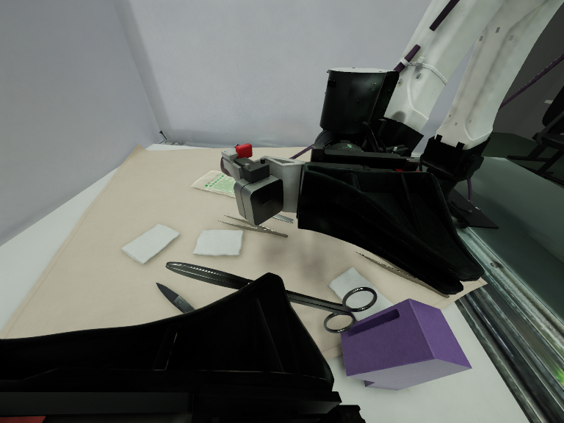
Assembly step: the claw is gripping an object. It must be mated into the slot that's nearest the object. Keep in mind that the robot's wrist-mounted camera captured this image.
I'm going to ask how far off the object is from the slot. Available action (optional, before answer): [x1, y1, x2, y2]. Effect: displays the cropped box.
[80, 73, 430, 423]
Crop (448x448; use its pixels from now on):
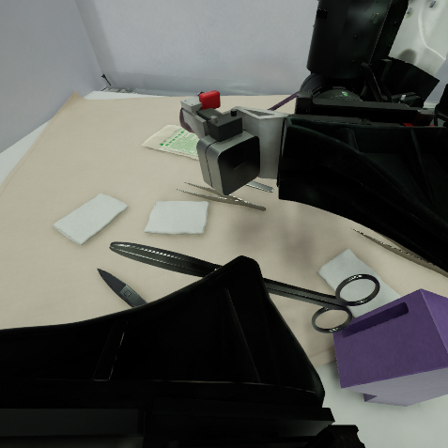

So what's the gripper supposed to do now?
Swing the object's rear end 3° away from the viewer, pivoting on its leading end. Turn it 18° clockwise, as seen from its rear end. Move the object 5.4 mm toward the bottom of the picture. Then slide it straight in.

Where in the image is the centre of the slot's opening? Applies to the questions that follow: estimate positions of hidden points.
[370, 321]

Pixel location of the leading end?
[361, 309]

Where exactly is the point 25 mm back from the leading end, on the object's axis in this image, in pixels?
[332, 302]

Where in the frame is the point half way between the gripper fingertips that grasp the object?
[226, 264]

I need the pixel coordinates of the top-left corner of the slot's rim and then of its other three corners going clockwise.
[341, 329], [405, 301], [409, 312], [342, 338]

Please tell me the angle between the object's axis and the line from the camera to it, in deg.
44°

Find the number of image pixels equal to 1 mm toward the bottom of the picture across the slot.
1.6

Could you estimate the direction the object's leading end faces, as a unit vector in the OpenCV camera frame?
[0.88, 0.36, 0.30]

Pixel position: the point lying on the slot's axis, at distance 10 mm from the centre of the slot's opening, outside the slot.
[359, 318]

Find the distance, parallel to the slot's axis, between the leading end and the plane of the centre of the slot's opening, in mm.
8.7 mm

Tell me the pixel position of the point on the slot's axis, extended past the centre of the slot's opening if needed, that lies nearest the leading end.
[360, 318]

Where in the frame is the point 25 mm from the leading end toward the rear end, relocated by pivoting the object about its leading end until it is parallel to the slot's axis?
[331, 300]

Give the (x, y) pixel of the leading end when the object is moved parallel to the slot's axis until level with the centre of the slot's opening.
[371, 313]
